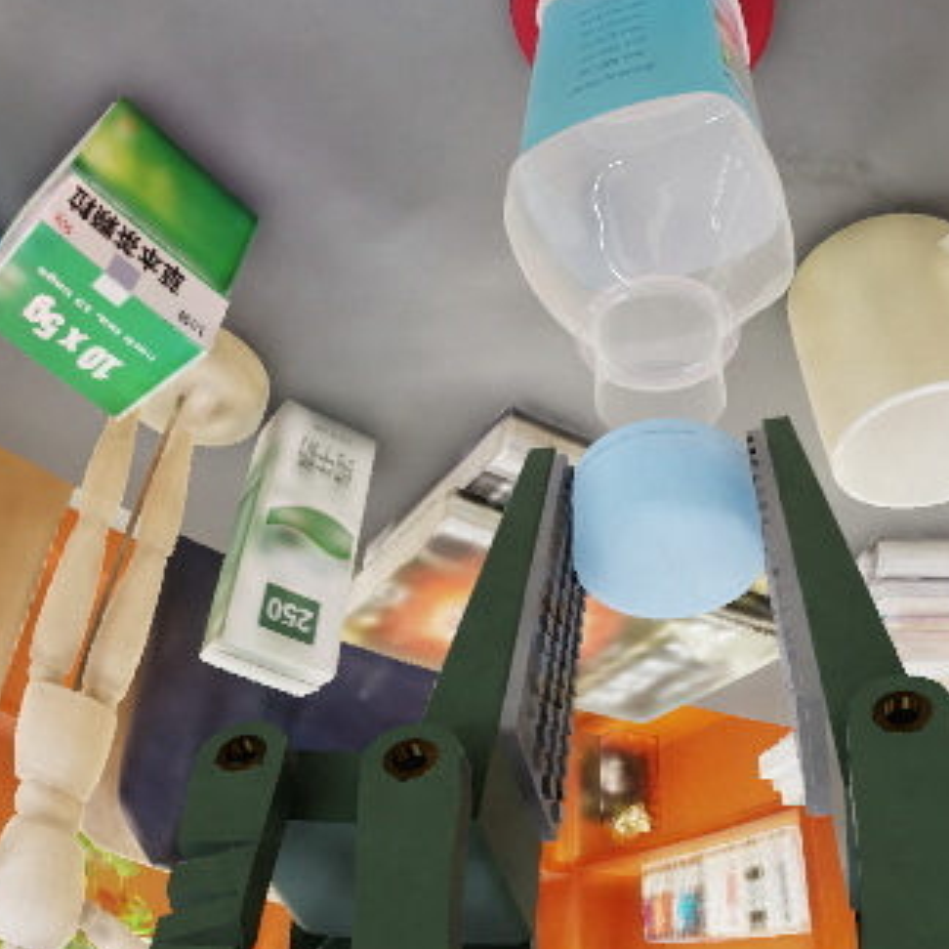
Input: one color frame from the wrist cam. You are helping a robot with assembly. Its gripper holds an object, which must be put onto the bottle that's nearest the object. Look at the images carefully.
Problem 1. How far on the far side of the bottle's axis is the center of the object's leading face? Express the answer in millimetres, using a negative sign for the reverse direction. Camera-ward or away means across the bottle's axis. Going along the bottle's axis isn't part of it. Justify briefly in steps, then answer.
Leading end at (664, 483), bottle at (657, 338)
Gap along the axis ≈ 38.0 mm
Pushed straight on, it lands at (657, 326)
Its miss has a component of 12.3 px to the near side
Scale that way ≈ 3.42 px/mm
Offset = 12.3 / 3.42 = 3.6 mm
Final answer: -3.6
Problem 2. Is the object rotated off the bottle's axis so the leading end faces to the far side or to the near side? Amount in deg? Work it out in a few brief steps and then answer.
Leading end at (664, 483)
10 mm back along its center line: (667, 526)
If it were straight, that would be at (667, 531)
The difference has a component of 4.9 px to the near side
At about 3.11 px/mm, that's 4.9 / 3.11 = 1.6 mm
Its back end leans asin(1.6 / 10) = 9° that way, so its leading end points to the far side
Final answer: 9° to the far side
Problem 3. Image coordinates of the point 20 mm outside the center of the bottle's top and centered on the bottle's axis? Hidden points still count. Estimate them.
(661, 415)
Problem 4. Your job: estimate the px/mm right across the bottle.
4.9
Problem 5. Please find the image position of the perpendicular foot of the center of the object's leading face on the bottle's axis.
(665, 494)
